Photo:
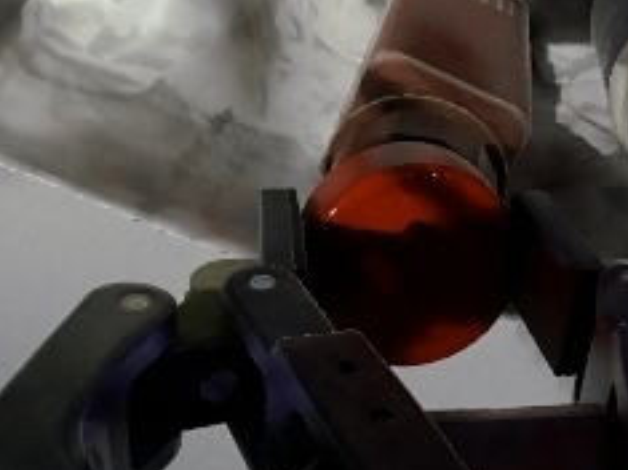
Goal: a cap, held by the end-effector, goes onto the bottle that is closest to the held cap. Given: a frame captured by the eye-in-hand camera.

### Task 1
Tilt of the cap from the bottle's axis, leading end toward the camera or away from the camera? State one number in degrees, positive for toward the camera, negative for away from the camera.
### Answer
-17.3

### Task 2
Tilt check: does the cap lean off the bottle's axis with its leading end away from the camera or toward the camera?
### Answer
away

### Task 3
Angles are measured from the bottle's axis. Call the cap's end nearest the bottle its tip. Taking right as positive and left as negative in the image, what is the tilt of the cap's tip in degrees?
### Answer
-14.5°
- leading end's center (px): (401, 243)
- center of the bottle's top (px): (408, 210)
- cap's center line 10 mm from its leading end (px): (409, 263)
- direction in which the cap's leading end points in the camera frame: [0.00, -0.35, 0.94]
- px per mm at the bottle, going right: 4.6
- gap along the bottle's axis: 11.4 mm
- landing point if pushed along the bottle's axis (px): (408, 212)
